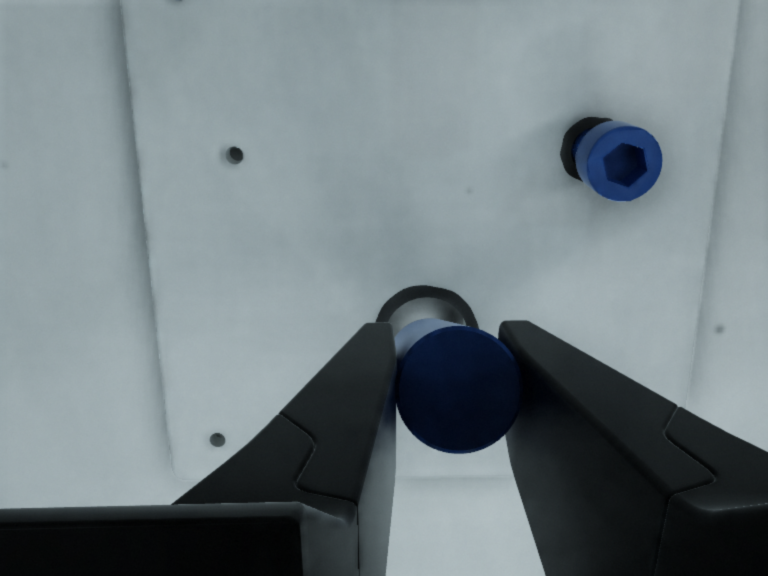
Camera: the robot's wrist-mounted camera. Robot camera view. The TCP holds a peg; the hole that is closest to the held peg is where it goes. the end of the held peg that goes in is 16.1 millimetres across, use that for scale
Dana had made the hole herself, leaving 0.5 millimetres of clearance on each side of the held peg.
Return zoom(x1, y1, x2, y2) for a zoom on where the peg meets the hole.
zoom(160, 106, 630, 576)
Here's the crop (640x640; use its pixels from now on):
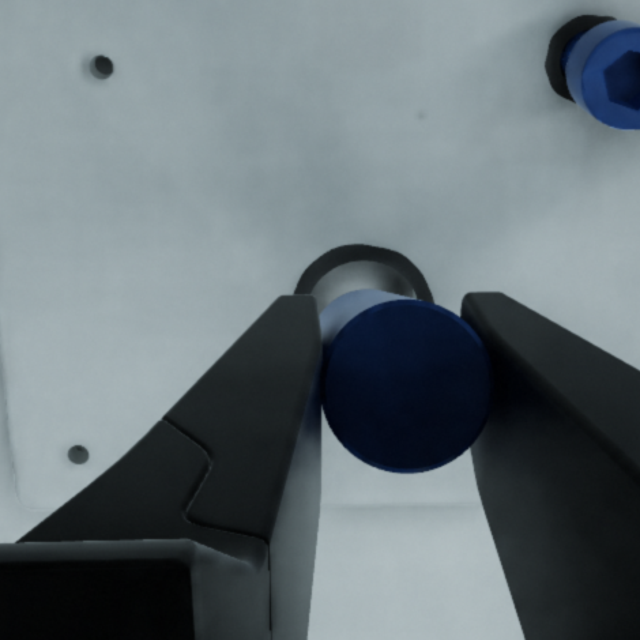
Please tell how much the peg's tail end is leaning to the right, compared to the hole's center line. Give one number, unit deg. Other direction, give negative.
4
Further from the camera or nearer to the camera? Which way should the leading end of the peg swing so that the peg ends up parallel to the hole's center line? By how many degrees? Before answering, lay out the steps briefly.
Leading end at [367, 346]
50 mm back along its center line: [407, 384]
If it were straight, that would be at [405, 562]
The difference has a component of 157.6 px nearer to the camera
At about 9.47 px/mm, that's 157.6 / 9.47 = 16.6 mm
Its tail end leans asin(16.6 / 50) = 19° that way, so its leading end points further from the camera
Final answer: 19 degrees nearer
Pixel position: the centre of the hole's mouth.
[362, 314]
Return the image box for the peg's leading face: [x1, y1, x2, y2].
[310, 289, 424, 403]
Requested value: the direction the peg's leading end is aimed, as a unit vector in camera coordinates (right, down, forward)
[-0.01, 0.03, 1.00]
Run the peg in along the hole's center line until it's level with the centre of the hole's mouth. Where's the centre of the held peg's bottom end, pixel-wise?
[361, 313]
